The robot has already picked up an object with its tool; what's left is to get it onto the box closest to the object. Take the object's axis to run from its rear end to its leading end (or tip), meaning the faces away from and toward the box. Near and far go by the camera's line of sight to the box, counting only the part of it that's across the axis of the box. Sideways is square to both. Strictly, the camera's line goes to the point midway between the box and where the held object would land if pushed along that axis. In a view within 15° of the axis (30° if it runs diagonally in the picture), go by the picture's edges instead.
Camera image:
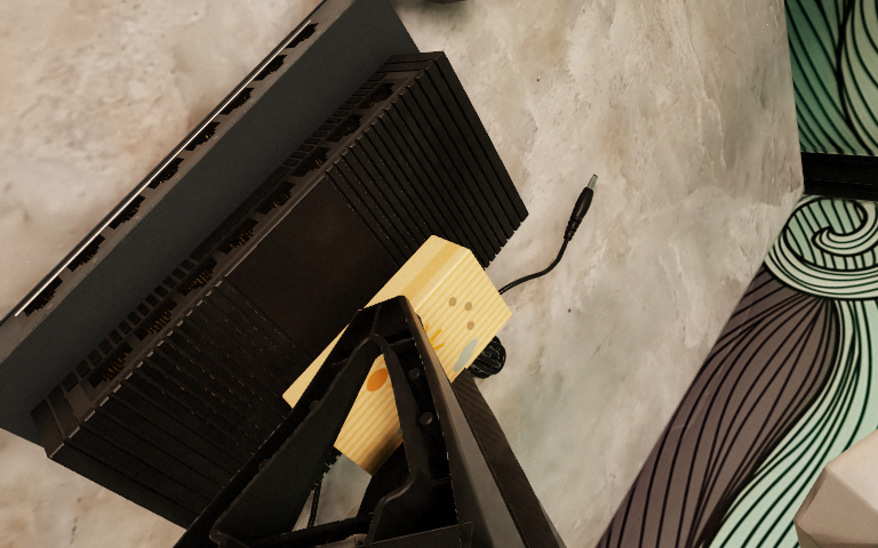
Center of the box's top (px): [351, 305]
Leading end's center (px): [387, 341]
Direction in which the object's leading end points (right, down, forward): [-0.59, -0.28, 0.75]
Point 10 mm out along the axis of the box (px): [371, 314]
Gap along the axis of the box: 11.1 mm
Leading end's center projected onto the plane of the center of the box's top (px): [365, 329]

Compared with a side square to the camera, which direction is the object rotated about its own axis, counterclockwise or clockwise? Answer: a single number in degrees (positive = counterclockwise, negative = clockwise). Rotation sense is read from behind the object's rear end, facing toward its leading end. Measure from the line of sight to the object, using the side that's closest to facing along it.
-9

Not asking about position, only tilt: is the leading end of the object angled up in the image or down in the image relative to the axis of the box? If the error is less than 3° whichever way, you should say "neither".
Up

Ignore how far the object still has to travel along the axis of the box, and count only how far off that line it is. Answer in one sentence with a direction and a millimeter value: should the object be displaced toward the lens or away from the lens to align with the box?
It should be displaced 8.4 mm toward the lens.

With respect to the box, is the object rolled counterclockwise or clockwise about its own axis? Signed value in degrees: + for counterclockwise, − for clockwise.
1

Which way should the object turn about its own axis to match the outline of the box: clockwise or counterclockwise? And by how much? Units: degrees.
Clockwise, 1°
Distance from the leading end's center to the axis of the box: 9.6 mm
